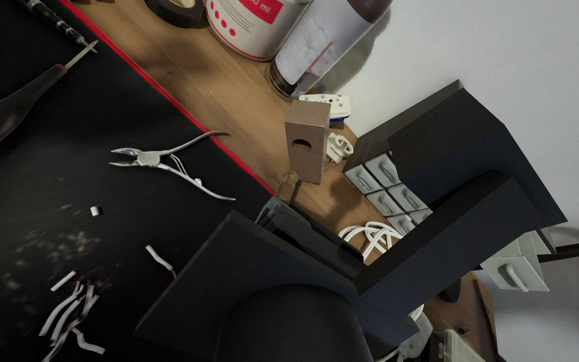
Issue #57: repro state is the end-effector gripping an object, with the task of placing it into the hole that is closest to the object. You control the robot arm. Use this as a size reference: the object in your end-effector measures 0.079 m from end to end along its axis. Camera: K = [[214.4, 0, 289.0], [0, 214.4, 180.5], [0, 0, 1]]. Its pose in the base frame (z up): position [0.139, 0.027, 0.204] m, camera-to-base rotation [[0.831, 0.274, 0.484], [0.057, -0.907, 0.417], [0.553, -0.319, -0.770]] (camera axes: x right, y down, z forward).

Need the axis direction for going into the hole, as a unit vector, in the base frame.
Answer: [0.26, 0.96, 0.00]
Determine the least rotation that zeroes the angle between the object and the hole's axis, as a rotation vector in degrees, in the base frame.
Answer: [1, 0, 0]
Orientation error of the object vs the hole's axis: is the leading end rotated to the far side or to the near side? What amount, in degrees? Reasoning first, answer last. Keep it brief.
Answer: Leading end at (291, 174)
20 mm back along its center line: (285, 191)
If it were straight, that would be at (285, 192)
The difference has a component of 0.2 px to the near side
At about 0.55 px/mm, that's 0.2 / 0.55 = 0.4 mm
Its back end leans asin(0.4 / 20) = 1° that way, so its leading end points to the far side
=> Far side, 1 degree
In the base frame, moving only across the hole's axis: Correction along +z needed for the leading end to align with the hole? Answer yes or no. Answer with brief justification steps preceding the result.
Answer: Move right ≈ 0.3 mm, along [0.88, -0.24, 0.42]
Move to the far side ≈ -2.6 mm, along [0.41, -0.11, -0.91]
z: 0.3 × 0.42 + -2.6 × -0.91 = 2.5 mm
=> Yes
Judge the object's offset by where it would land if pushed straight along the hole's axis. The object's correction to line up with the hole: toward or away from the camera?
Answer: Toward
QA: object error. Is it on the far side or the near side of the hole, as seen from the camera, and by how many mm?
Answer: Far side, 2.6 mm
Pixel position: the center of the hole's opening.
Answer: (301, 146)
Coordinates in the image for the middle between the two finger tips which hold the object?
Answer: (278, 205)
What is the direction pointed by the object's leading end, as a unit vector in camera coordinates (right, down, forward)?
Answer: [0.27, -0.80, 0.54]
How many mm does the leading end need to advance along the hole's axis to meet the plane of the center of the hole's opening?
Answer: 34.0 mm
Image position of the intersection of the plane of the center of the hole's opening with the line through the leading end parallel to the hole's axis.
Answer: (300, 147)
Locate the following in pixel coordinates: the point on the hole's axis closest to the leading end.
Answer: (292, 172)
